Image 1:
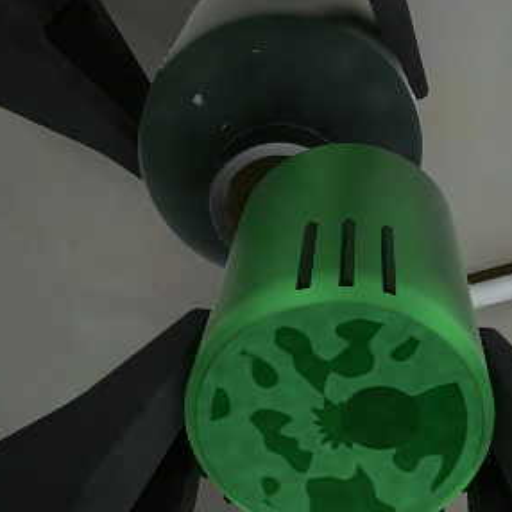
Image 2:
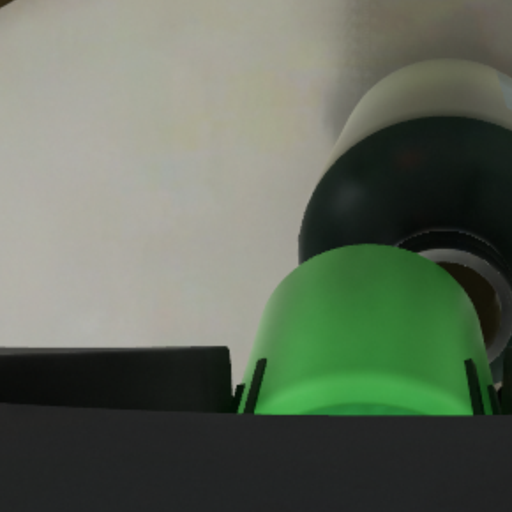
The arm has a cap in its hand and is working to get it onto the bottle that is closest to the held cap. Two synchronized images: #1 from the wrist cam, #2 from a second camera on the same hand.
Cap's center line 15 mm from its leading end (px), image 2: (367, 395)
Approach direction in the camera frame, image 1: [-0.06, -0.37, 0.93]
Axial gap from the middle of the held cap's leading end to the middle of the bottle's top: 12 mm
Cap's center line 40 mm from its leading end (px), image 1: (340, 397)
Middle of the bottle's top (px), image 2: (442, 318)
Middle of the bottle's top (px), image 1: (279, 209)
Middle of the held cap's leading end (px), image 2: (369, 348)

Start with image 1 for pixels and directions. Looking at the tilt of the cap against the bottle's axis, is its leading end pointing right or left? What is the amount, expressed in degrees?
Right, 5°
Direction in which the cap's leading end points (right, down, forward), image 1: [0.02, -0.37, 0.93]
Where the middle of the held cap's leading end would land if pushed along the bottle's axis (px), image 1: (343, 211)

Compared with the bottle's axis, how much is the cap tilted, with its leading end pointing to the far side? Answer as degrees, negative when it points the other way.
0

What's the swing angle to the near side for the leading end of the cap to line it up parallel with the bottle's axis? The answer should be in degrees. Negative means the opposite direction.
0
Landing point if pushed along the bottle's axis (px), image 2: (376, 316)
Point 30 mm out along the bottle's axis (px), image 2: (439, 409)

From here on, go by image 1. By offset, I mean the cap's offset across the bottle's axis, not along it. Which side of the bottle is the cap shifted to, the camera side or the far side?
The far side, 1 mm.

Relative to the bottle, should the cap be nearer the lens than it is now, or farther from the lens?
Nearer
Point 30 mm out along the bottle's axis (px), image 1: (275, 298)
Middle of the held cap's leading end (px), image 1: (347, 243)
